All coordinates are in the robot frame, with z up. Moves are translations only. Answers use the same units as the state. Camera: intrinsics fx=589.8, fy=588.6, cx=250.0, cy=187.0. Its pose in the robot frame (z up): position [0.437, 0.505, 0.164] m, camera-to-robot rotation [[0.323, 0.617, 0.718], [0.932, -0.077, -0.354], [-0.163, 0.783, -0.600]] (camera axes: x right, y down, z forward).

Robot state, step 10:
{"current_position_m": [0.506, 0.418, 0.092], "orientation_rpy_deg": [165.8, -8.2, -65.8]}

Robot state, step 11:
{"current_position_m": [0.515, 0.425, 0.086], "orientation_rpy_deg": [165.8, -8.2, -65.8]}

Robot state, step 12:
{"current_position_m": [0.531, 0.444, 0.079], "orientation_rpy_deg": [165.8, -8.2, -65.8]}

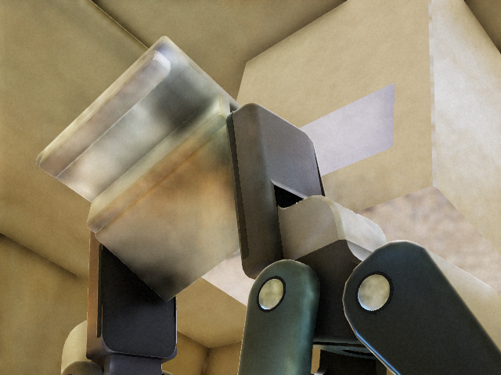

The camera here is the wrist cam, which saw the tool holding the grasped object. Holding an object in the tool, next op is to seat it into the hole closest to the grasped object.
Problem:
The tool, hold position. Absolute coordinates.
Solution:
[0.531, 0.444, 0.079]
